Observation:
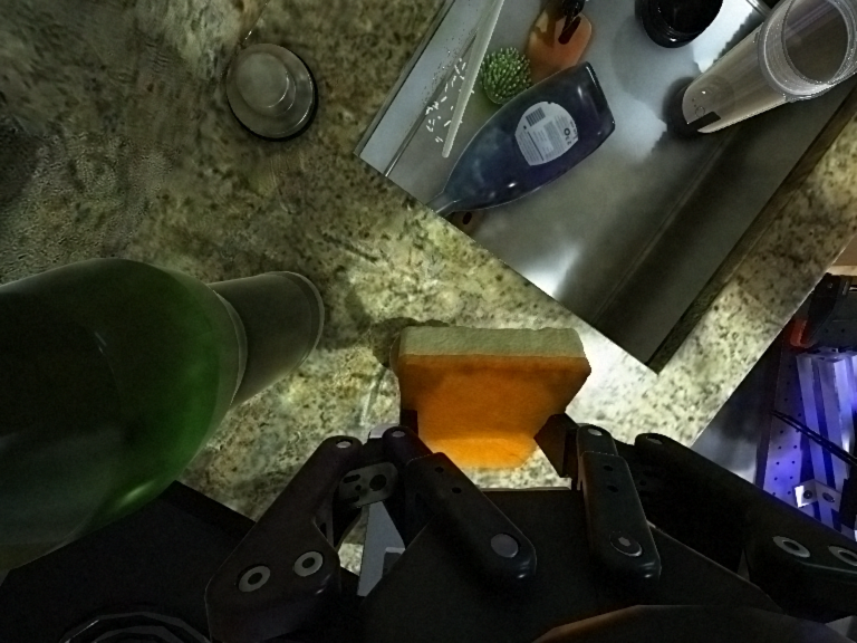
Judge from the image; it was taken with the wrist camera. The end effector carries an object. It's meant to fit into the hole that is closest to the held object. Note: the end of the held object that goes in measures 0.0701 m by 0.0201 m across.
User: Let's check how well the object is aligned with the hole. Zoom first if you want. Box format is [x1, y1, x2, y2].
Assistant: [200, 180, 640, 620]
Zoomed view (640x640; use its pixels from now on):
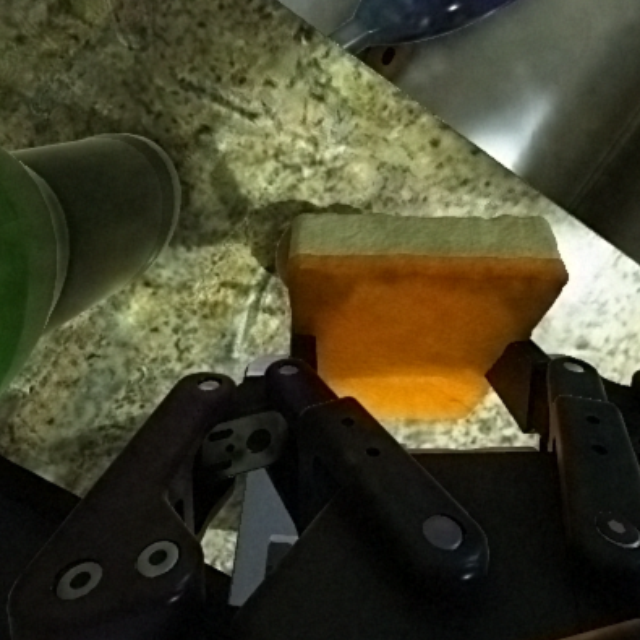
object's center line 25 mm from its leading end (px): (390, 375)
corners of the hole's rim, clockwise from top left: (268, 534), (397, 541), (403, 590), (264, 584)
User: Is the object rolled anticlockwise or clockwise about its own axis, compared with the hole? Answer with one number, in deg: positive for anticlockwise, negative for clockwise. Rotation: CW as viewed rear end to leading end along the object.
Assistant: -1
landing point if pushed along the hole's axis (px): (343, 527)
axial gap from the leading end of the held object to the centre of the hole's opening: 119 mm
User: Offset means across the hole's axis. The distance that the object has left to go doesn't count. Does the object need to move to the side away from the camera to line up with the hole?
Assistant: No
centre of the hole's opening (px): (334, 561)
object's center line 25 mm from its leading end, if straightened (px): (396, 357)
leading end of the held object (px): (384, 396)
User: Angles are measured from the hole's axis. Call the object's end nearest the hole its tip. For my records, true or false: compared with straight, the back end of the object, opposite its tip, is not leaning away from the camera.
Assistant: True
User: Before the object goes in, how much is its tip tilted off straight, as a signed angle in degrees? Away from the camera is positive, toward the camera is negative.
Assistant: +19°
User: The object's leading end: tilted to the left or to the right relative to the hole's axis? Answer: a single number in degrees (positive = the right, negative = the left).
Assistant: 1
